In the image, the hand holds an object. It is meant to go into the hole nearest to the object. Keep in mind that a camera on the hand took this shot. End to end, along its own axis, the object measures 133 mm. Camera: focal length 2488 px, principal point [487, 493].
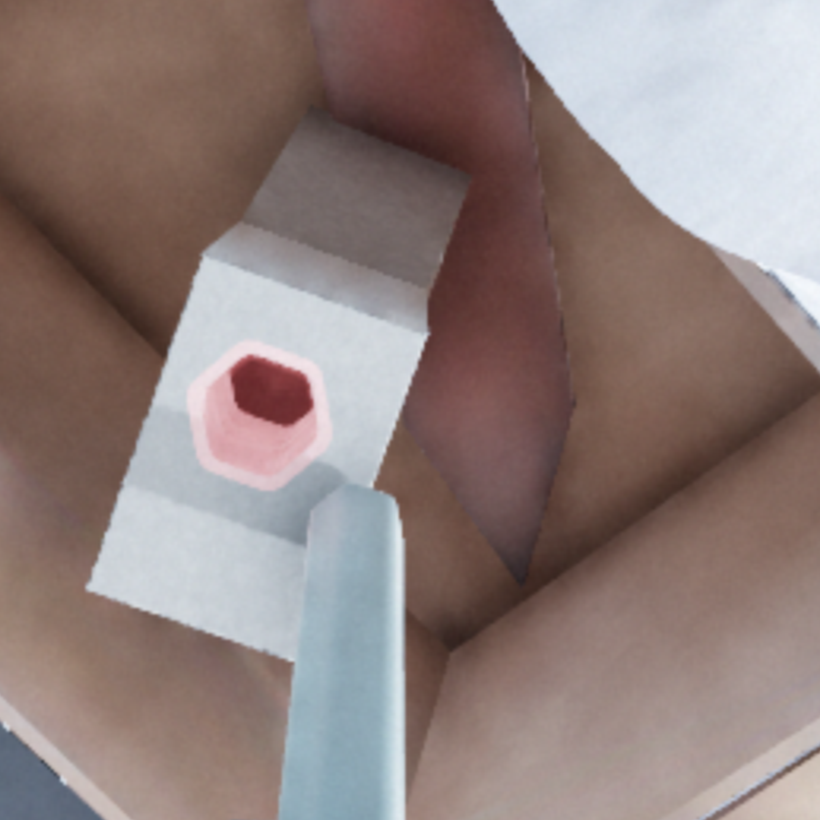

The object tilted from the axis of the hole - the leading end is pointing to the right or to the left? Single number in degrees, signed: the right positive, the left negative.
-0.4

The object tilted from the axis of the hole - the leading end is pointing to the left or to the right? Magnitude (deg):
Left, 0.4°

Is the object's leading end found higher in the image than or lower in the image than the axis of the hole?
Lower

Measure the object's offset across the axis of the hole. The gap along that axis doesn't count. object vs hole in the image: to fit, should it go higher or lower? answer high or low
high

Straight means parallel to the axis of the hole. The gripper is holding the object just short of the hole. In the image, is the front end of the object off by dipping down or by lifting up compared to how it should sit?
up

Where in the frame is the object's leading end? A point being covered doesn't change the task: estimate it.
[356, 525]

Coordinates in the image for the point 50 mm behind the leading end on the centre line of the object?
[345, 747]

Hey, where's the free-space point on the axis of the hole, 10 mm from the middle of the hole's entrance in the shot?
[252, 431]

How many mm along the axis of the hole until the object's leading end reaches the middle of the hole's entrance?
Hard to tell from nearly end-on: about 0 to 19 mm. A side view would settle it.

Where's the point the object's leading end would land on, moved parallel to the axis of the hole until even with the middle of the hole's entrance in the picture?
[357, 521]

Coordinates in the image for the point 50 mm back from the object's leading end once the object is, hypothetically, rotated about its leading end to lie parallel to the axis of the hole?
[338, 651]
